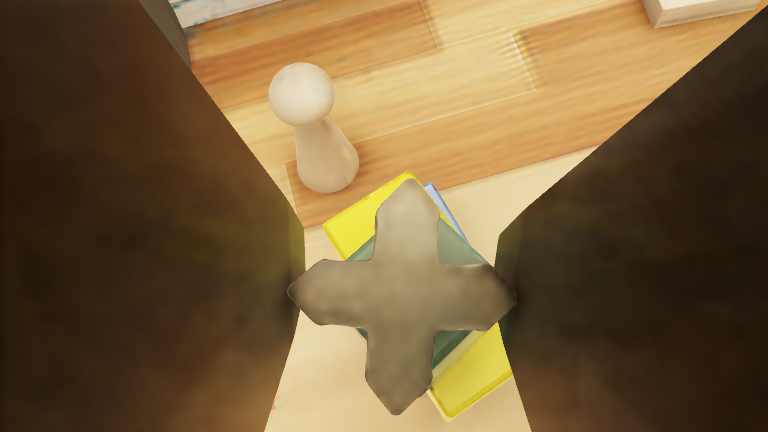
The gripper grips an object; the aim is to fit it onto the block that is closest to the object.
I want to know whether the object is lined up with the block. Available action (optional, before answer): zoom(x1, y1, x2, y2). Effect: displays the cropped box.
zoom(190, 22, 600, 432)
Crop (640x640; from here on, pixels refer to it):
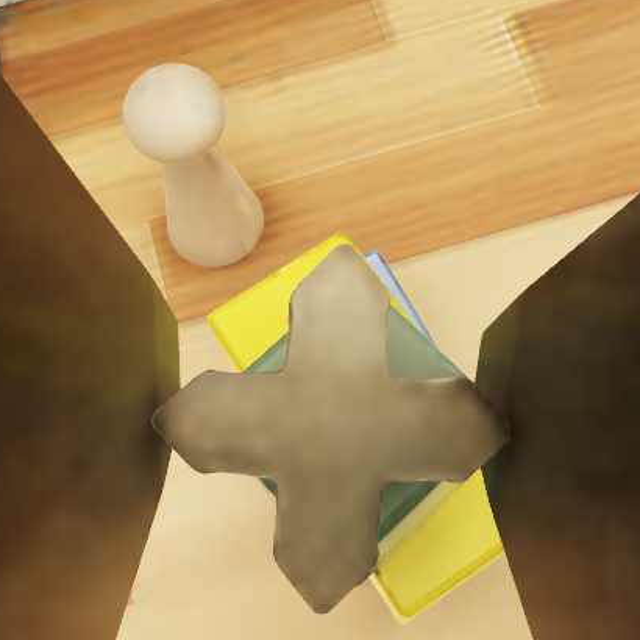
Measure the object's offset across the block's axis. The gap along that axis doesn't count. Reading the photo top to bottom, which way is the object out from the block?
Toward the bottom
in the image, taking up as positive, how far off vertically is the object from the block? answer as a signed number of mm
-4.0 mm
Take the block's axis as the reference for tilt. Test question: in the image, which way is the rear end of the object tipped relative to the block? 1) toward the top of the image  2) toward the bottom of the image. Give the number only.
2
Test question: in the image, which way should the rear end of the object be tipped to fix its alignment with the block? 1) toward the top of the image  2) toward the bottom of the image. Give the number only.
1
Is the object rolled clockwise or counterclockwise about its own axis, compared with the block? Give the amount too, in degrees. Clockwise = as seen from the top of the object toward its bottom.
0.6° clockwise
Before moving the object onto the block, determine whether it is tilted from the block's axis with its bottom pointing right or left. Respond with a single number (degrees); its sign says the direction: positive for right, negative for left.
-5.3
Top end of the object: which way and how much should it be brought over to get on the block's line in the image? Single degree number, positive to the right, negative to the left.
-5.3°
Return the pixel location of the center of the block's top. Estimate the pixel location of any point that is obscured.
(350, 411)
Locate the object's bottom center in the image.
(321, 418)
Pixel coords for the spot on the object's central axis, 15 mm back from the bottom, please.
(327, 422)
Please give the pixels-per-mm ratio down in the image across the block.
7.5
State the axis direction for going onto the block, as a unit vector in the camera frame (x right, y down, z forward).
[0.08, 0.35, 0.93]
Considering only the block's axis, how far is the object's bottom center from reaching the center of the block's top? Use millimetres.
Hard to tell when looking along the axis: roughly 9 to 22 mm. A look from the side would help.
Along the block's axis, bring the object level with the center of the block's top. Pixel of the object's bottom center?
(327, 442)
